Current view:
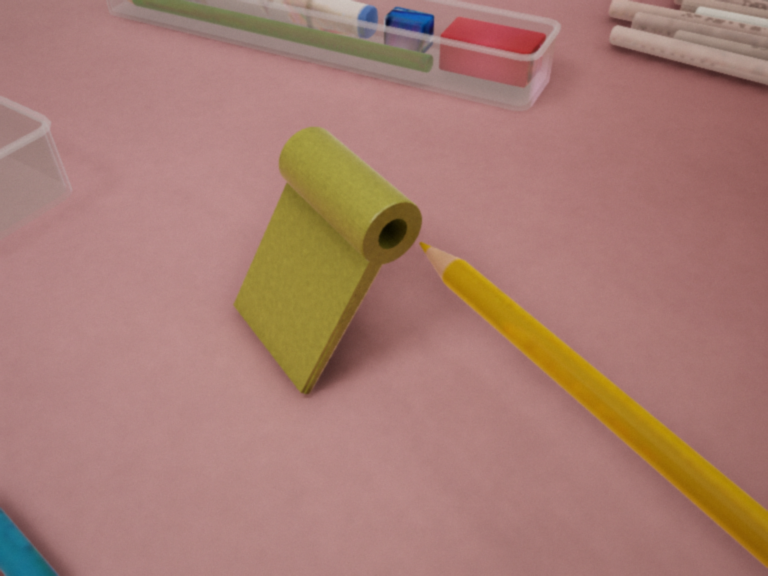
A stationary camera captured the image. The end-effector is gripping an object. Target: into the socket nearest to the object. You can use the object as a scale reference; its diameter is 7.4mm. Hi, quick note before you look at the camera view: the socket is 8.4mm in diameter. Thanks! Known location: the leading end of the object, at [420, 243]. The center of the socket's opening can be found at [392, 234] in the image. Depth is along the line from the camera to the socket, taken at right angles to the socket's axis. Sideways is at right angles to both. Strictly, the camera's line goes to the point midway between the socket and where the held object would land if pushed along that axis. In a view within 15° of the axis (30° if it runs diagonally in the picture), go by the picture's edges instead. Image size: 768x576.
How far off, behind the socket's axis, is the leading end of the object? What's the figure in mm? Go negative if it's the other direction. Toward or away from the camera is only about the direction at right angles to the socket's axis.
10.1
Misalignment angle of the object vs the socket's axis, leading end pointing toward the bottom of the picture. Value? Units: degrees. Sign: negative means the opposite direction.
1
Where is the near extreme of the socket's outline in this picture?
[384, 226]
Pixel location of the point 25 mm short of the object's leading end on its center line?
[487, 300]
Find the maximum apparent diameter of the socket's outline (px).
35
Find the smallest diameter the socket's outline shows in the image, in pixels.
22
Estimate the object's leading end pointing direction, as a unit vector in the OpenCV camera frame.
[-0.58, -0.56, 0.59]
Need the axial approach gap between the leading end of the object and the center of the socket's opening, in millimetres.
0.3
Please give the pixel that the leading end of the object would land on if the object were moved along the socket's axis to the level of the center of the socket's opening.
[419, 242]
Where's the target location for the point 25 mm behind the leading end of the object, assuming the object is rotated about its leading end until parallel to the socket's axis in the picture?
[486, 301]
